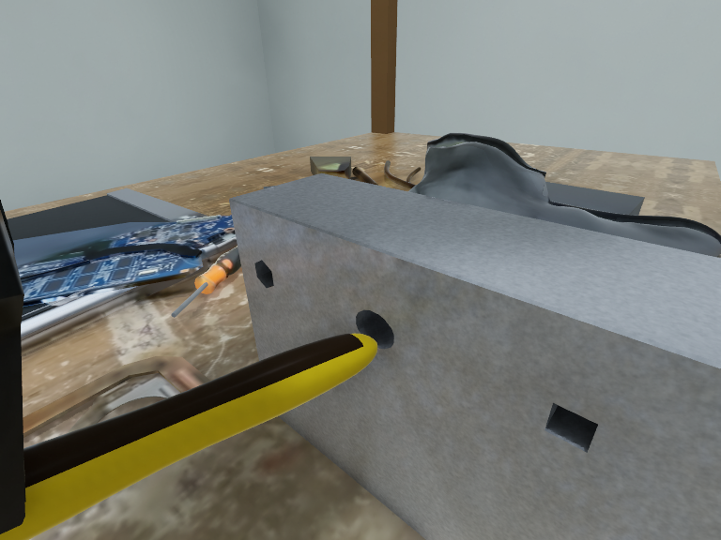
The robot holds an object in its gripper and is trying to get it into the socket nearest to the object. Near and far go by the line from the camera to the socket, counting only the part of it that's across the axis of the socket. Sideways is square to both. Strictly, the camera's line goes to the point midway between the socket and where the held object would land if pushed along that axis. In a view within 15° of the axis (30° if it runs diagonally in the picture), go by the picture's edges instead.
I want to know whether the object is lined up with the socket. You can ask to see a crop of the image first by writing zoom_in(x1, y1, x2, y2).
zoom_in(190, 260, 460, 530)
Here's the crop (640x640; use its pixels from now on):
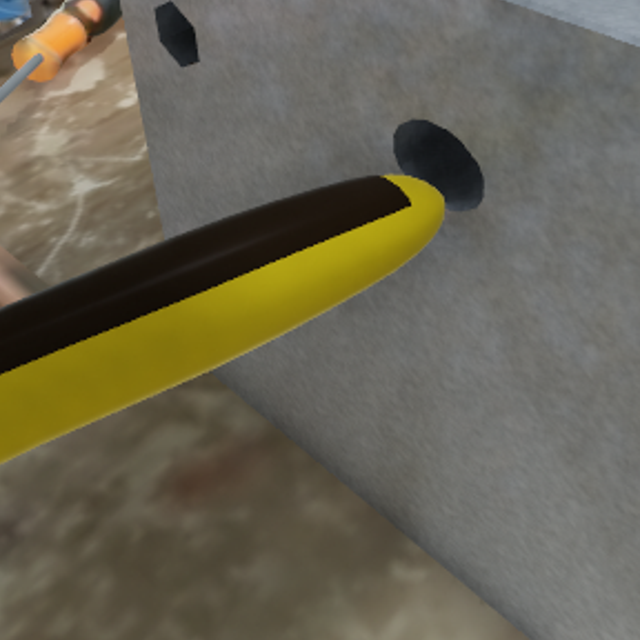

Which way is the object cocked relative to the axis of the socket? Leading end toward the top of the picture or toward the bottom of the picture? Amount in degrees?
11° down

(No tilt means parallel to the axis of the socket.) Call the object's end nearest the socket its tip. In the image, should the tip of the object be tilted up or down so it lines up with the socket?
up

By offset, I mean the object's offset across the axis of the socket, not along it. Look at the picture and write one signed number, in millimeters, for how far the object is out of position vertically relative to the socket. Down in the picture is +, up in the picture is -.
+2 mm

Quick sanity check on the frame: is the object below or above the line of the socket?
Below

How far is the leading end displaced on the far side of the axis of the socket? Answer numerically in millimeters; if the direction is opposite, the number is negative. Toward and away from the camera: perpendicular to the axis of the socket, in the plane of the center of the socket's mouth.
-2

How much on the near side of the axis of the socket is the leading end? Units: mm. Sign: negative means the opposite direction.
2
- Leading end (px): (431, 197)
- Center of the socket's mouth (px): (437, 165)
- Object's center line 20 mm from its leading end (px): (263, 269)
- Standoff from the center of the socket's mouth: 4 mm
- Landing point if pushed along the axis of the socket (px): (459, 175)
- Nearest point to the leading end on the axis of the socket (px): (409, 186)
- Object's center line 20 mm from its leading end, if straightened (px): (280, 313)
